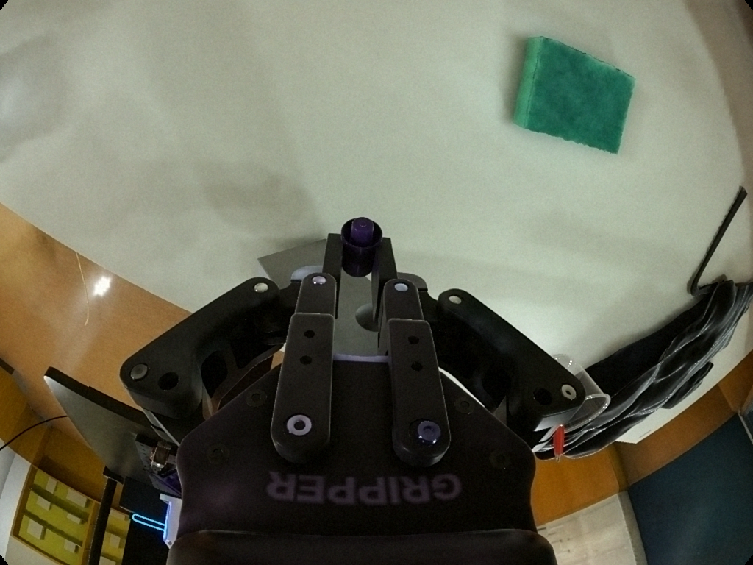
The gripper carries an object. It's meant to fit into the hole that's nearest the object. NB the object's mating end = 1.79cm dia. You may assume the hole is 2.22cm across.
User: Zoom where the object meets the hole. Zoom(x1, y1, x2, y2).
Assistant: zoom(250, 170, 450, 370)
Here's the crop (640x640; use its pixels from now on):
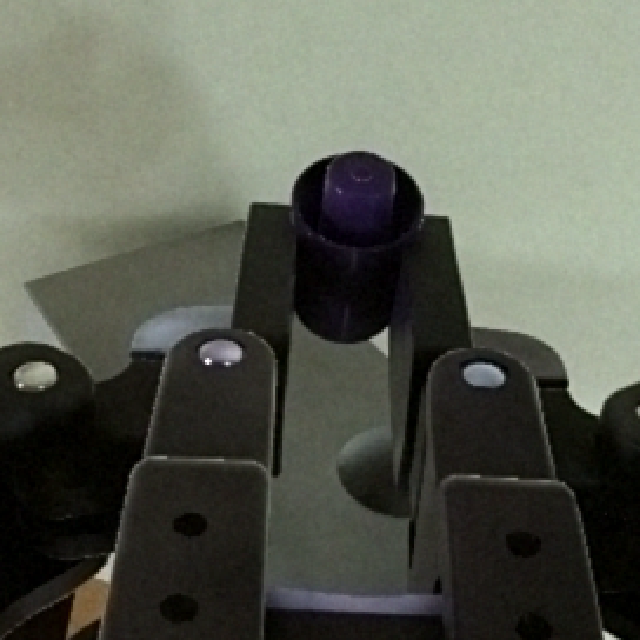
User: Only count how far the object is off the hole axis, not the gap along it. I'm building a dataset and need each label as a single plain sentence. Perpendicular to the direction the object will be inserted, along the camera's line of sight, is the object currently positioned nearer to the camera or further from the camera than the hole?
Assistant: It is positioned further from the camera.
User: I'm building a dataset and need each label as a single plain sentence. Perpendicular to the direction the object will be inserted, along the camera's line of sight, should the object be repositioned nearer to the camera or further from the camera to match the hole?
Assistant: It should be repositioned nearer to the camera.
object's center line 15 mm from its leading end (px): [352, 240]
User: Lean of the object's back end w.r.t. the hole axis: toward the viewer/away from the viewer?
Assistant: toward
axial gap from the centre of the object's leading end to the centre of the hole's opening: 31.1 mm
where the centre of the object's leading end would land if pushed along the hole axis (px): [328, 445]
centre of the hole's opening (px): [401, 470]
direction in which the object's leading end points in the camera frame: [-0.13, 0.55, 0.83]
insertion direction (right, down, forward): [-0.13, 0.77, 0.63]
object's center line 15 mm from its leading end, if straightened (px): [353, 220]
